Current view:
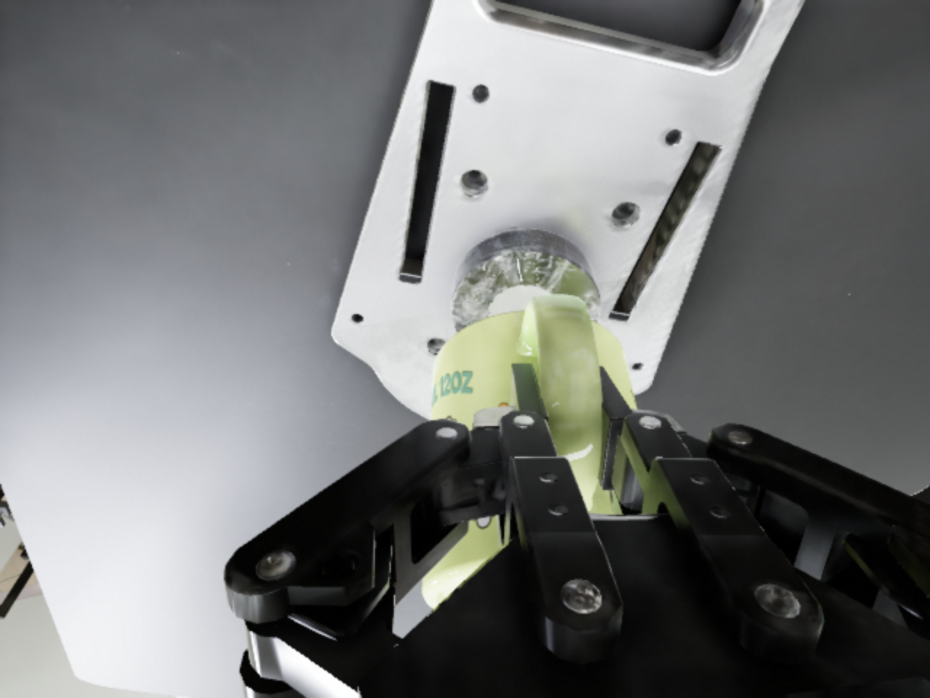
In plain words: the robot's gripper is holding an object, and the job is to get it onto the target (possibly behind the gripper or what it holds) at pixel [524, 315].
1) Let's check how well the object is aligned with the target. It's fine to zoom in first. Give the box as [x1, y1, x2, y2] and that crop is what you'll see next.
[400, 190, 670, 460]
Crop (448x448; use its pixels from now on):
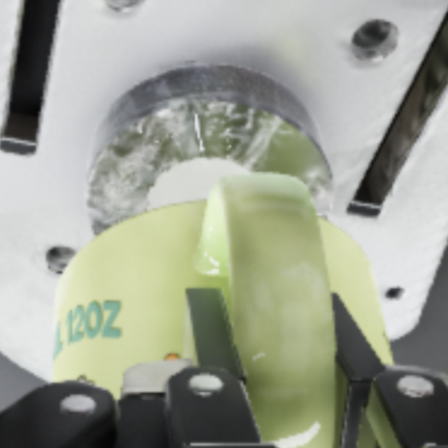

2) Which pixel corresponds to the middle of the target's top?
(207,207)

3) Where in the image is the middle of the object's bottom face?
(213,304)

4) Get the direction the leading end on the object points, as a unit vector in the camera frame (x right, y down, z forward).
[0.01, -0.78, 0.63]

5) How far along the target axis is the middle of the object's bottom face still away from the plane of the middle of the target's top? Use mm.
31.0 mm

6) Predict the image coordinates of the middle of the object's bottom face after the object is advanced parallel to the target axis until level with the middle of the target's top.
(207,229)

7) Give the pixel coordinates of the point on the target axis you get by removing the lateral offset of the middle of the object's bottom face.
(213,282)

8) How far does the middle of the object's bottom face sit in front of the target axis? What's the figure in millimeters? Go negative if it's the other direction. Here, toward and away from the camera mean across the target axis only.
-8.4

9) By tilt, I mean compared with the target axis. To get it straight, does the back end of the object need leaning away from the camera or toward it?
Toward the camera

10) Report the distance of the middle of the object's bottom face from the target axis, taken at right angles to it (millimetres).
8.4 mm
